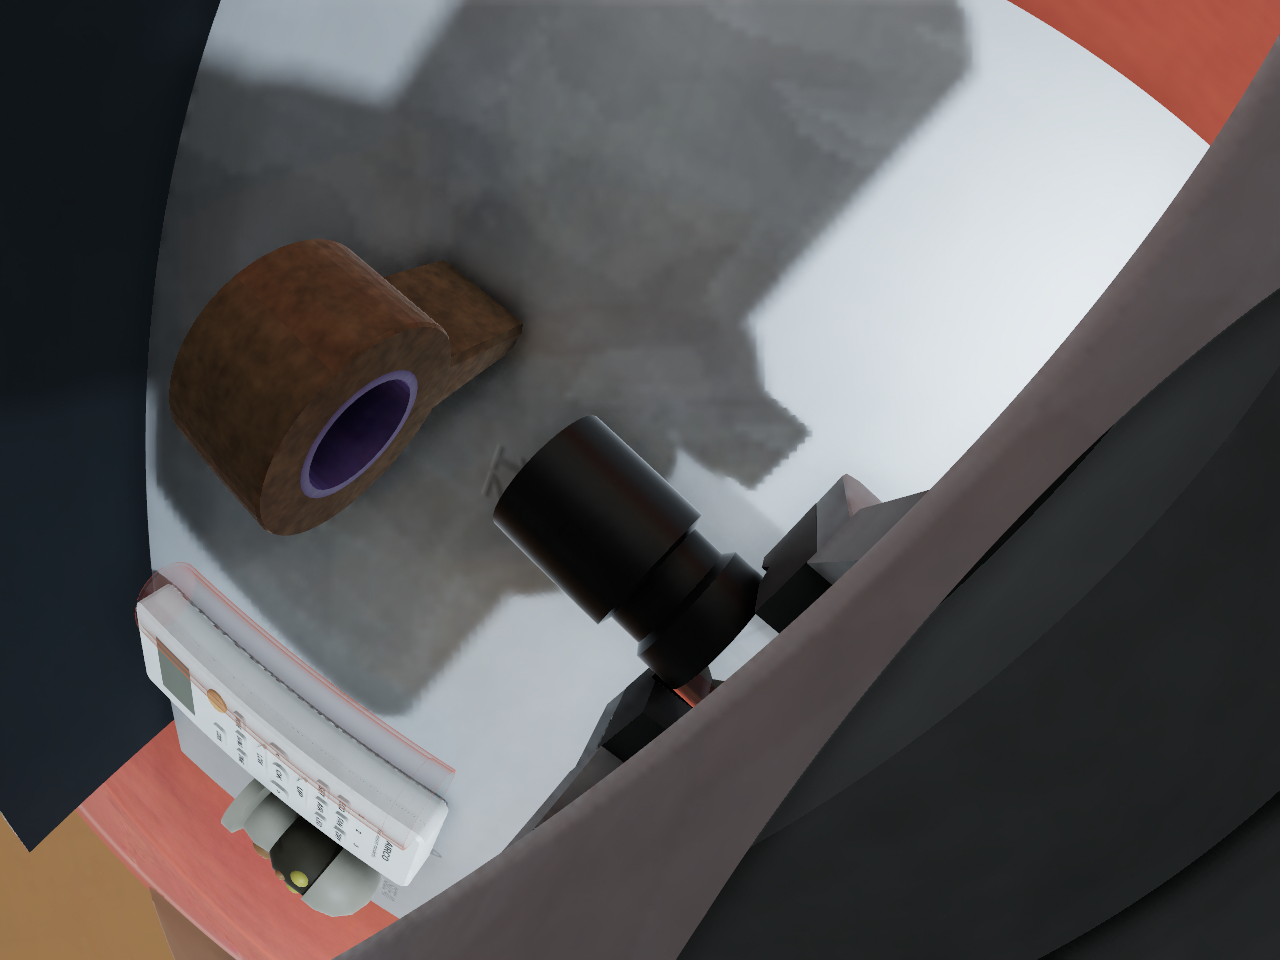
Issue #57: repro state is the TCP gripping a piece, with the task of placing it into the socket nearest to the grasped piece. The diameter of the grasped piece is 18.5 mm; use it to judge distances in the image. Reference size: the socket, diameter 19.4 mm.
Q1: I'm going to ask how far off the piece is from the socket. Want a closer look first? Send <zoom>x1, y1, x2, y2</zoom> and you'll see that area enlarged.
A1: <zoom>220, 20, 1000, 800</zoom>
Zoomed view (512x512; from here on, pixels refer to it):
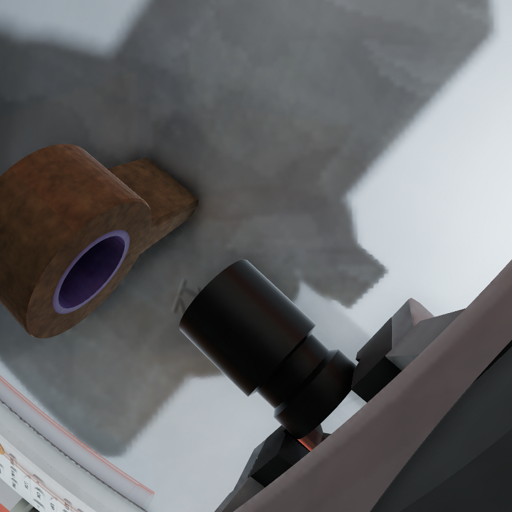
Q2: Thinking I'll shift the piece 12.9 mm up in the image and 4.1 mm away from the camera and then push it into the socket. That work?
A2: Not yet. That move goes the wrong way. Tilt the piece's rear end 4.1° up in the image and 5.7° away from the camera, pivoting on its leading end. Move the piece 12.9 mm down in the image and 4.1 mm away from the camera. Then guide it straight in.
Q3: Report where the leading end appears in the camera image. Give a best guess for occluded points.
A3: (214, 295)
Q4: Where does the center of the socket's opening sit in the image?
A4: (92, 273)
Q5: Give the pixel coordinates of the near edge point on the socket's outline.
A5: (76, 262)
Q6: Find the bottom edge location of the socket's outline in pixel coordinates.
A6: (63, 308)
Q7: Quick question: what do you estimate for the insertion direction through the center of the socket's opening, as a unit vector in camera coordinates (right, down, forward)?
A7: [-0.77, -0.64, 0.01]
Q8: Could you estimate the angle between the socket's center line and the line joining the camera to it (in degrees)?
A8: 67.5°
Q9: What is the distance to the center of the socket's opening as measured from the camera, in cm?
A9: 9.0 cm
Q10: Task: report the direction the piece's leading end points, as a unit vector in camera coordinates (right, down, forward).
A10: [-0.73, -0.68, 0.12]
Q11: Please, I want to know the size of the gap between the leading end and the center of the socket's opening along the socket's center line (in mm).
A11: 23.6 mm
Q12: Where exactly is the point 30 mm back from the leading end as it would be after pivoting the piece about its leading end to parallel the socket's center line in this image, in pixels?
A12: (333, 395)
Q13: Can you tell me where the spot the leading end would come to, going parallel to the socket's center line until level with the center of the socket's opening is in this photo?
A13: (127, 221)
